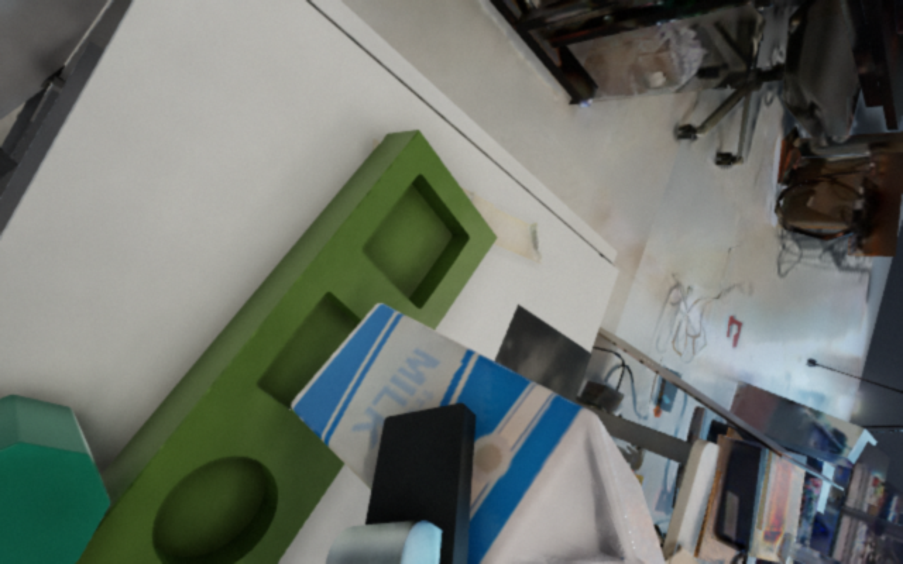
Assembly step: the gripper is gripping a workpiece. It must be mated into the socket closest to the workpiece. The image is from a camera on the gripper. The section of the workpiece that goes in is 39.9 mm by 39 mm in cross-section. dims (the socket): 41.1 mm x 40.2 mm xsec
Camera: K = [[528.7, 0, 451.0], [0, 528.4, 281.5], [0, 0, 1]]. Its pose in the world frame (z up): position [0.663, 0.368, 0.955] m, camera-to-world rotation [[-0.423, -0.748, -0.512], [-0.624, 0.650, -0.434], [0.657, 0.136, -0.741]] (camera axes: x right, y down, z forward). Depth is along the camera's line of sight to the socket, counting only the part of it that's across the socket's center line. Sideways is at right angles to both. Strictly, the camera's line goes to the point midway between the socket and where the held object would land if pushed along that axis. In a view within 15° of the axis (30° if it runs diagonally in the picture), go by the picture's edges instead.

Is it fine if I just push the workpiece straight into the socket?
No. Tilt the workpiece's back end 6.0° toward the top of the picture and 3.5° toward the viewer, pivoting on its leading end. Shift the workpiece 1.0 mm toward the bottom of the picture and 6.9 mm away from the viewer. Then slide it straight in.

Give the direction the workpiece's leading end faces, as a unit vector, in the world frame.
[0.09, -0.08, -0.99]

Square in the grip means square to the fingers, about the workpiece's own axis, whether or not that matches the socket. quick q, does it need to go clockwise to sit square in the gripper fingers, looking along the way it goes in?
no

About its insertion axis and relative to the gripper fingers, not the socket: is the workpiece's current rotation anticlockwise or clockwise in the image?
clockwise

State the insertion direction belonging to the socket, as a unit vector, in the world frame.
[0.00, 0.00, -1.00]

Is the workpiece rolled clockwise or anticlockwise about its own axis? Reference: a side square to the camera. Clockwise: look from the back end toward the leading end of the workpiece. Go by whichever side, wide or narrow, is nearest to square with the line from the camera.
clockwise

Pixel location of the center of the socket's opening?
(330, 365)

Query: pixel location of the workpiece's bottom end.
(369, 382)

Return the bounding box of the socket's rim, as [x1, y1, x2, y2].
[252, 289, 393, 437]

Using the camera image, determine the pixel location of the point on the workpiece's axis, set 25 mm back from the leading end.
(417, 417)

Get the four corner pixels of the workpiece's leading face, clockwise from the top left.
(376, 299), (437, 364), (363, 458), (286, 404)

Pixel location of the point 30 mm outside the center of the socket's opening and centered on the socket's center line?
(374, 388)

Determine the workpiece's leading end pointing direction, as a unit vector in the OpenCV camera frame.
[-0.64, -0.25, 0.72]

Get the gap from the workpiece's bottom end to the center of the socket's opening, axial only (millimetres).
35.3 mm

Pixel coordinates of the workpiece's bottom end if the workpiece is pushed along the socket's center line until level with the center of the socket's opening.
(317, 355)
